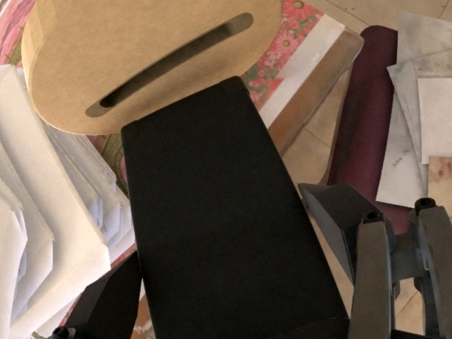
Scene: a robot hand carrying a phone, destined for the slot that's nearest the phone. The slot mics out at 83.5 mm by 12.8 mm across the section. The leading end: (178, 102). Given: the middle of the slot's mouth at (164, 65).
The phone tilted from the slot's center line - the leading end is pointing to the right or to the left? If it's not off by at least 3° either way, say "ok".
Right
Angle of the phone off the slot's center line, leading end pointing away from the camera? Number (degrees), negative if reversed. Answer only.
24
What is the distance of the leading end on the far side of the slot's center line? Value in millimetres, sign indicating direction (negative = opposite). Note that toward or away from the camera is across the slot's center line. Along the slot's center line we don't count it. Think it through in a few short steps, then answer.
Leading end at (178, 102), slot at (164, 65)
Gap along the axis ≈ 9.4 mm
Pushed straight in, it lands at (172, 90)
Its miss has a component of 26.5 px further from the camera
Scale that way ≈ 0.85 px/mm
Offset = 26.5 / 0.85 = 31.2 mm
Final answer: 31.2
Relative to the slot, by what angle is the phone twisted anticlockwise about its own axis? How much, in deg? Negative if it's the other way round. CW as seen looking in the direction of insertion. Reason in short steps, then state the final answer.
Across its leading end, its midline runs from (123, 129) to (238, 77)
Matched to the slot, that would run from (126, 133) to (236, 72)
So it's rolled about 6° clockwise
Final answer: -6
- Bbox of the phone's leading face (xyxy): [119, 72, 240, 133]
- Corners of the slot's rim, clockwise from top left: (95, 103), (233, 19), (237, 32), (108, 109)
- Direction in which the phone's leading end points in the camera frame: [-0.27, -0.86, 0.43]
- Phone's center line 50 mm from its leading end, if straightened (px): (213, 175)
